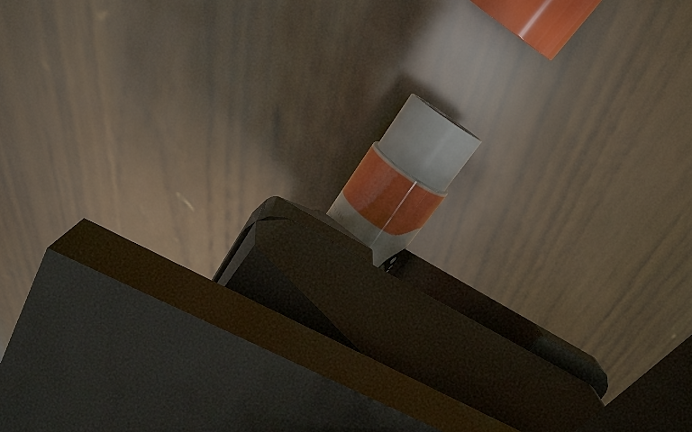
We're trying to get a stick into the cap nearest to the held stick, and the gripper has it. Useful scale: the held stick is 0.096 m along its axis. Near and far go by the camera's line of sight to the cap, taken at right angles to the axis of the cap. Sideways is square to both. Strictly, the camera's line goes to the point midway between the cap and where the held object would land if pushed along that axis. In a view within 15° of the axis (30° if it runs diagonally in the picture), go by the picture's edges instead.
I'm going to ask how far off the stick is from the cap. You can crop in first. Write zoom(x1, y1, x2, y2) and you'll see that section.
zoom(280, 0, 670, 390)
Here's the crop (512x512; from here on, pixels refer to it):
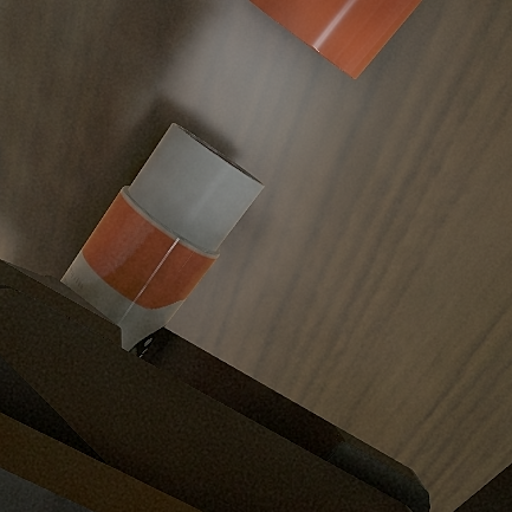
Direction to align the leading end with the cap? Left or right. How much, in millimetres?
Left, 1.5 mm
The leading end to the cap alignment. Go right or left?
Left
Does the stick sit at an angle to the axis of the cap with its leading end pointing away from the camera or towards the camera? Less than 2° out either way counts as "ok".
Away
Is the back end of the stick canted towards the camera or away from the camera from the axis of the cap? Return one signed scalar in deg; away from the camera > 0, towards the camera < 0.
-10
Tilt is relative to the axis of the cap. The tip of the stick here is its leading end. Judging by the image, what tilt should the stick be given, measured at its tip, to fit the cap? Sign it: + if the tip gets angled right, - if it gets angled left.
3°
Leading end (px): (218, 153)
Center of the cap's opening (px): (299, 38)
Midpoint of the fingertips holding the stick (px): (89, 319)
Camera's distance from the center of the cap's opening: 13.2 cm
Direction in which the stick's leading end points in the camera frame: [0.53, -0.78, -0.33]
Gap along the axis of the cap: 26.8 mm
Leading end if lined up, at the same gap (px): (214, 147)
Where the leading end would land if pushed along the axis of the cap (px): (306, 42)
